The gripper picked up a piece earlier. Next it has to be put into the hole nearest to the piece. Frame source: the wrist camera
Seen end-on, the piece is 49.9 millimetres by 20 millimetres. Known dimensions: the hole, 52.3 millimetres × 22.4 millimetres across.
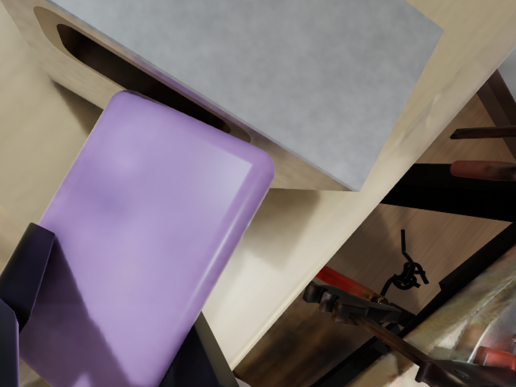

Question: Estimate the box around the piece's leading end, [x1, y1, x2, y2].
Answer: [122, 81, 277, 168]

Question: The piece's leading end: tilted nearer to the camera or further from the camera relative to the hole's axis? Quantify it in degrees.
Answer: 0°

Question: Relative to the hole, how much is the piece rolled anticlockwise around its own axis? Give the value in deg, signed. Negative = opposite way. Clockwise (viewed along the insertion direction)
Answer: +26

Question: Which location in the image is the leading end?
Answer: [198, 125]

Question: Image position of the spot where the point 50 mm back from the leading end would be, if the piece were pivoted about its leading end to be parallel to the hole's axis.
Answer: [111, 284]

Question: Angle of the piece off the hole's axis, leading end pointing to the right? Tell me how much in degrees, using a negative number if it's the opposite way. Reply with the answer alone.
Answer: +1

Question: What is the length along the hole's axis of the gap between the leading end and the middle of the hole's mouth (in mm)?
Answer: 2.1 mm

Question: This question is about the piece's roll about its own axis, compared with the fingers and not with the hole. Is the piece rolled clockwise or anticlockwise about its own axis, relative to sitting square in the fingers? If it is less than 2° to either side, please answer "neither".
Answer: anticlockwise

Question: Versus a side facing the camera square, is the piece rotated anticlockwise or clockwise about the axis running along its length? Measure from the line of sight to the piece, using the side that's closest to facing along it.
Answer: anticlockwise

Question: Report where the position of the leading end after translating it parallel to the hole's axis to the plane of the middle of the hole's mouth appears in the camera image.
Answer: [201, 119]

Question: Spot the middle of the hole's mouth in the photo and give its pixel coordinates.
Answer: [145, 88]

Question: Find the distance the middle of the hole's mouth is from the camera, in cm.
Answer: 9.6 cm
